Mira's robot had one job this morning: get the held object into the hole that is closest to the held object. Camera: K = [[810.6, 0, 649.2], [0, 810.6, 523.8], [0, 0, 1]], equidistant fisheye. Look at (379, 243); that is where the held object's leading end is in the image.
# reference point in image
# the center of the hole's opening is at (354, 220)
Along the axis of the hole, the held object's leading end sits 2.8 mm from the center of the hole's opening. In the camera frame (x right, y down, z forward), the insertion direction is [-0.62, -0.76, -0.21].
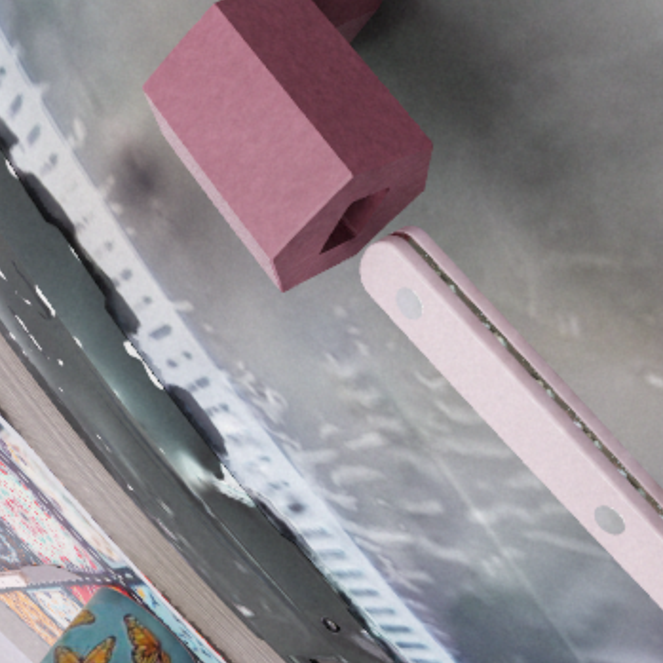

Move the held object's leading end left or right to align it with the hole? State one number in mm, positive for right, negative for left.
-0.7

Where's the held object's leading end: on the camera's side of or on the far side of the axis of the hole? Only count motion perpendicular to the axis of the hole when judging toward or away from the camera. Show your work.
Leading end at (379, 243), hole at (354, 220)
Gap along the axis ≈ 2.8 mm
Pushed straight in, it lands at (368, 230)
Its miss has a component of 16.7 px away from the camera
Scale that way ≈ 1.85 px/mm
Offset = 16.7 / 1.85 = 9.0 mm
So: far side

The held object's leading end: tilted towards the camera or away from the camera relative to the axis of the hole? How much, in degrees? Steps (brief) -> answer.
If it were straight, the held object would be seen about 75° from end-on
It's seen about 72° from end-on
Its tail end leans 75 - 72 = 3° towards the camera, so its leading end points away from the camera
So: away, 3 deg

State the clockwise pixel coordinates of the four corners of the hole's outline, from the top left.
(350, 203), (392, 185), (357, 236), (317, 255)

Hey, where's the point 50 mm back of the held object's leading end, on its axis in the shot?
(591, 476)

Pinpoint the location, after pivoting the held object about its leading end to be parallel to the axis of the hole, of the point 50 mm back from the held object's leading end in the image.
(576, 486)

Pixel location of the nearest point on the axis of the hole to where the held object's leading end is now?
(365, 234)
